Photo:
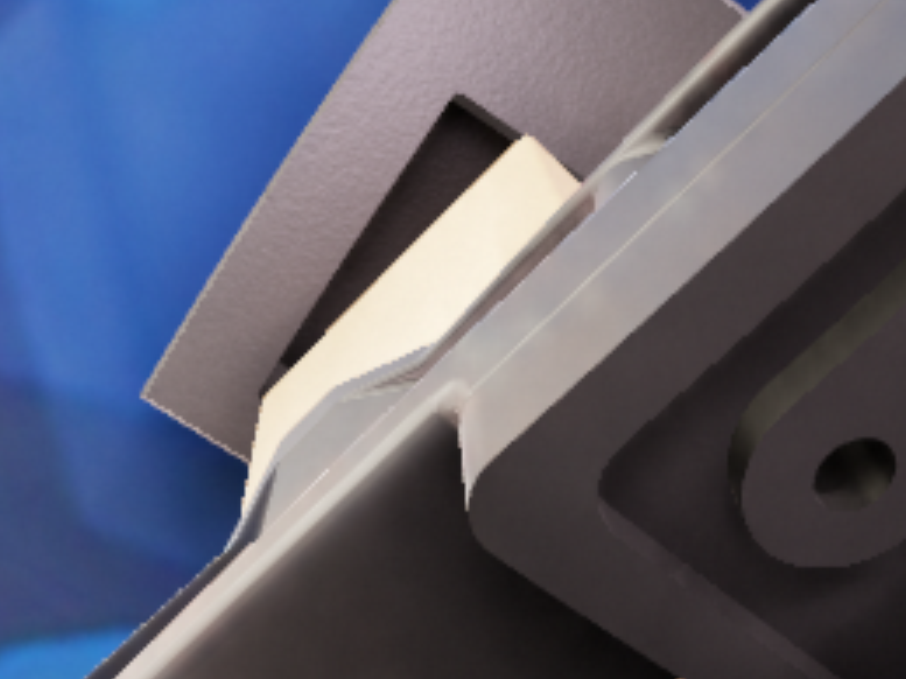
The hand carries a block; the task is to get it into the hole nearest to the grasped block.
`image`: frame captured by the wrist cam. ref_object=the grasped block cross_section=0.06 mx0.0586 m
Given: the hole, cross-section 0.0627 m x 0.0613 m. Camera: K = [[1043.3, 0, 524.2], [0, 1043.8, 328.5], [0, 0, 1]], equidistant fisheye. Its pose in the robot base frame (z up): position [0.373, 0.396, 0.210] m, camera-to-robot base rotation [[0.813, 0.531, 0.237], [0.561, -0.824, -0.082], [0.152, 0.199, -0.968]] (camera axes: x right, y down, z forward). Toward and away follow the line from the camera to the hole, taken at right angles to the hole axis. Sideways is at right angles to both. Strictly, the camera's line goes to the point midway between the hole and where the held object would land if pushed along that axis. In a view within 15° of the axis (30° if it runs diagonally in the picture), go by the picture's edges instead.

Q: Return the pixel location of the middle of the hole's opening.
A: (501, 341)

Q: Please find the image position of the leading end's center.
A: (519, 384)

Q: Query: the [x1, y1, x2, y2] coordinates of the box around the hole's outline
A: [255, 89, 738, 567]

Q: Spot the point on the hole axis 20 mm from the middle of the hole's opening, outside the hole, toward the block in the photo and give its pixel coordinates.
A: (518, 368)

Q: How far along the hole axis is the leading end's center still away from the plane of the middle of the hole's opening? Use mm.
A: Unclear from nearly end-on: roughly 9 to 28 mm. A side view would settle it.

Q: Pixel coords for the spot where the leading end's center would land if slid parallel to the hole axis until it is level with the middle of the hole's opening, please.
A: (508, 364)

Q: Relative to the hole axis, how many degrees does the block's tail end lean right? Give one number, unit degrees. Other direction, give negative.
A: -8

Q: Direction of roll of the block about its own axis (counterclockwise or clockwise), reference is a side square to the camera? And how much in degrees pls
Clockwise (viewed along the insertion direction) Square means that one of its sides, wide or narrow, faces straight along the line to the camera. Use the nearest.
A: 32° counterclockwise

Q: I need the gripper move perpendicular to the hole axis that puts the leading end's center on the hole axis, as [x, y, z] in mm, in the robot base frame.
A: [-3.2, 2.8, 0.0]

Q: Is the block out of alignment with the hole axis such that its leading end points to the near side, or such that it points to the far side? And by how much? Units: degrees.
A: 11° to the near side

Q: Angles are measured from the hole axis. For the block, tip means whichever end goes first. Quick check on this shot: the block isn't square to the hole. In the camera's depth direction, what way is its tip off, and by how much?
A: Toward the camera, 11°

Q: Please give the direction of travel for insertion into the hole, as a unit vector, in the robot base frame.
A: [0.00, 0.00, -1.00]

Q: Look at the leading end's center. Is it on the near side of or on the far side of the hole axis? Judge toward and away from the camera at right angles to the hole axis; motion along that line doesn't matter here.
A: far side

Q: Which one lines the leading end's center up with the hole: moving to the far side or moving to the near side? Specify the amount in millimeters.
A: 4.1 mm to the near side

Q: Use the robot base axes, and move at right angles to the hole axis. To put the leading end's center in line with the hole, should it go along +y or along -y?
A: +y

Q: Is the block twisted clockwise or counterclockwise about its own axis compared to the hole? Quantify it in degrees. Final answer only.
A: 9° clockwise

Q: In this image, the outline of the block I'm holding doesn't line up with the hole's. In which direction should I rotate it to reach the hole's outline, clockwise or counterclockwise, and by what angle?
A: Counterclockwise, 9°.
